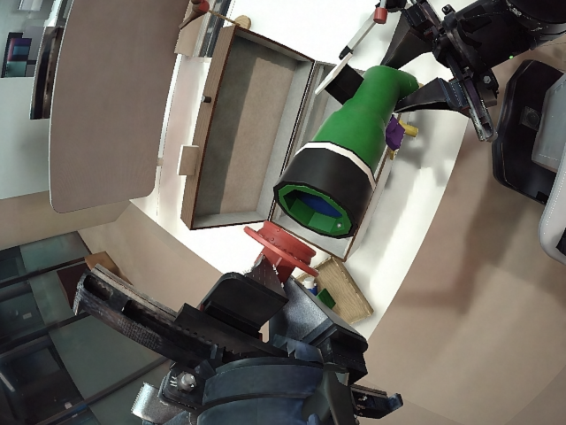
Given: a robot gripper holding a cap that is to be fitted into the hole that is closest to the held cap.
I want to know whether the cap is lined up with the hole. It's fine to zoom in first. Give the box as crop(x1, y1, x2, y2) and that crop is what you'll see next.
crop(220, 150, 360, 290)
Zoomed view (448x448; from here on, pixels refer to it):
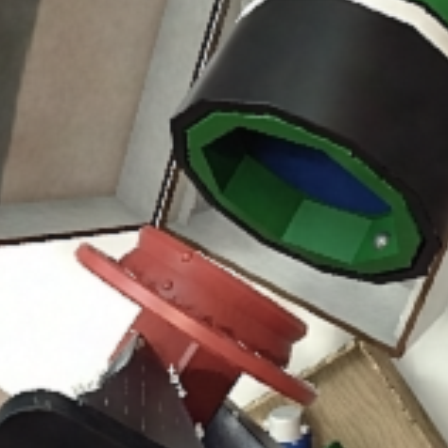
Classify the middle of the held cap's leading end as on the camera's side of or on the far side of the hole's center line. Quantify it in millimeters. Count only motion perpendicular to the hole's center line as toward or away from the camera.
Far side, 10 mm
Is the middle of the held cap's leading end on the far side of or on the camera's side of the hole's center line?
Far side
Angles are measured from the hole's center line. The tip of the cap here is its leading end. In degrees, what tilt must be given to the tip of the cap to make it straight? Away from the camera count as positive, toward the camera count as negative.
+17°
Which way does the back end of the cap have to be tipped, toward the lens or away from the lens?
Toward the lens
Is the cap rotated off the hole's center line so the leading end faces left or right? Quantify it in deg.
Right, 3°
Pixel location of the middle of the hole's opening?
(298, 200)
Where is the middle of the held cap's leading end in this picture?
(227, 275)
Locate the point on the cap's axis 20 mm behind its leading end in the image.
(175, 356)
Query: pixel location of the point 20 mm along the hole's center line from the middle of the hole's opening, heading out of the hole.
(253, 281)
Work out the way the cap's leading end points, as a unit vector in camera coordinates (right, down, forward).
[0.54, -0.84, 0.09]
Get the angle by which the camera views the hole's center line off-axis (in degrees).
64°
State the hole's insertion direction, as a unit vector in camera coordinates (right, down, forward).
[0.48, -0.79, 0.38]
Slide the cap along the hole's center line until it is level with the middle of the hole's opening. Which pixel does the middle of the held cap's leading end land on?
(267, 206)
